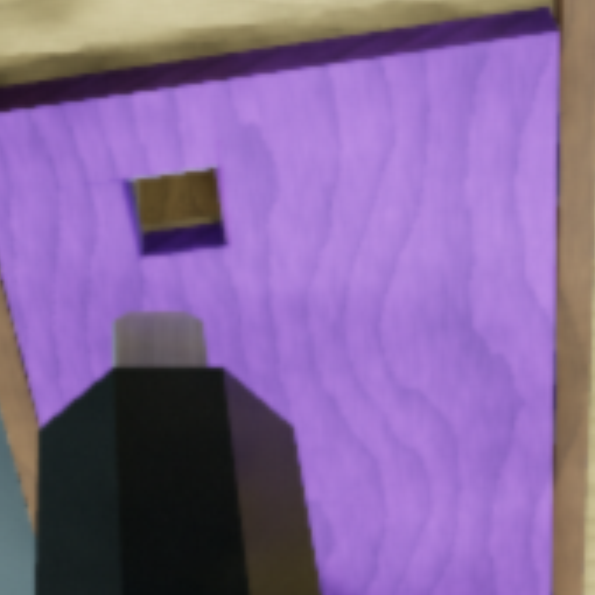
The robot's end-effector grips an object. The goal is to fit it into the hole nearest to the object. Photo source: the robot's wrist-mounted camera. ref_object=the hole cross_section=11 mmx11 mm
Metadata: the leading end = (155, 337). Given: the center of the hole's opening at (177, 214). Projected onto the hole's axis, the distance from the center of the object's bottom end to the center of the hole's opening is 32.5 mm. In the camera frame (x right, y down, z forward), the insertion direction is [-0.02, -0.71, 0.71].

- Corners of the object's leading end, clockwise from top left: (120, 307), (192, 306), (190, 366), (119, 367)
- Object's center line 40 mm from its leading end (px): (172, 571)
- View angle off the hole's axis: 33°
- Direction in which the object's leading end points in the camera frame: [-0.05, -0.68, 0.74]
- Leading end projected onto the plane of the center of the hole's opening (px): (151, 183)
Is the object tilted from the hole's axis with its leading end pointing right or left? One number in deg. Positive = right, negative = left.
-1
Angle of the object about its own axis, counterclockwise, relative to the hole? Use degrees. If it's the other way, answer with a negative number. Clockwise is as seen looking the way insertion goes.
-10
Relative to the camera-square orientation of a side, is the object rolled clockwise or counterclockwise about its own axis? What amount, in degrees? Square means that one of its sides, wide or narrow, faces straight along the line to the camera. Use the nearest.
Clockwise, 4°
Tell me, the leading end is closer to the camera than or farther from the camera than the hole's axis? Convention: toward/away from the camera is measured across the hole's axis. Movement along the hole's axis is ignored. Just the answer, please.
Closer
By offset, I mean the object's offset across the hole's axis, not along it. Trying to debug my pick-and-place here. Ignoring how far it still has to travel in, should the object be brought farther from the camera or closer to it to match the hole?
Farther
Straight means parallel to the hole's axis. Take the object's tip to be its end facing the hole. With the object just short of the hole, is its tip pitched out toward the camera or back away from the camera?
Back away from the camera
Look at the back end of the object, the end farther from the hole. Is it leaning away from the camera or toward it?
Toward it
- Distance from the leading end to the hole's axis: 6 mm
